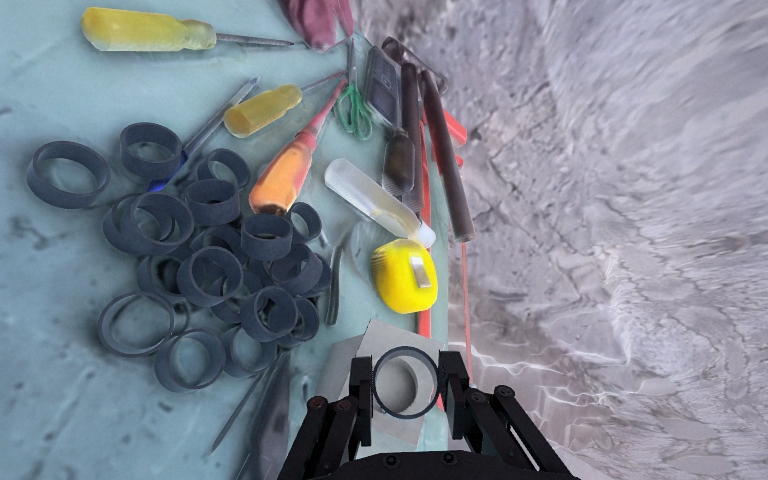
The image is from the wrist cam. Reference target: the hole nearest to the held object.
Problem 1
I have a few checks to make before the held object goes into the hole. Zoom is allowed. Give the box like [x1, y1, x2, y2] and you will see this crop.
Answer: [280, 270, 490, 480]
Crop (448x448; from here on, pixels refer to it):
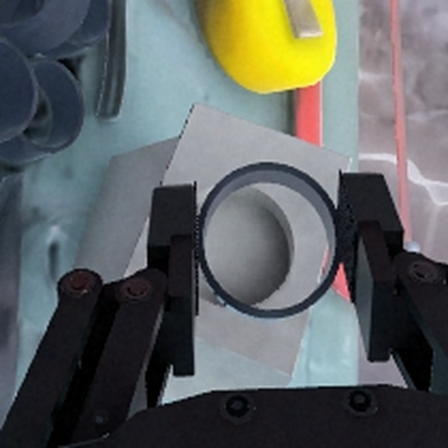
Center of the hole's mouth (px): (233, 242)
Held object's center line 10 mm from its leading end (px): (268, 239)
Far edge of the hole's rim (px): (252, 186)
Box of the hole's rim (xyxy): [172, 183, 294, 308]
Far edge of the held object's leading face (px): (286, 179)
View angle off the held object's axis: 6.9 deg
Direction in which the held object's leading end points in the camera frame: [0.01, 0.45, 0.89]
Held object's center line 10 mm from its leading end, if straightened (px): (272, 231)
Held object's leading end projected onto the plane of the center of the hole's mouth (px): (248, 295)
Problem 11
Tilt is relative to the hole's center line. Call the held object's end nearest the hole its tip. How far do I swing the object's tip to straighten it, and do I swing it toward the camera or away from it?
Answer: 11.0°, toward the camera
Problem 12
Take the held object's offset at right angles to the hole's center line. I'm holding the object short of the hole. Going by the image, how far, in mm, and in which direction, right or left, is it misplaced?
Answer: 8 mm, right
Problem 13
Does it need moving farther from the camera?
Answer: Yes.
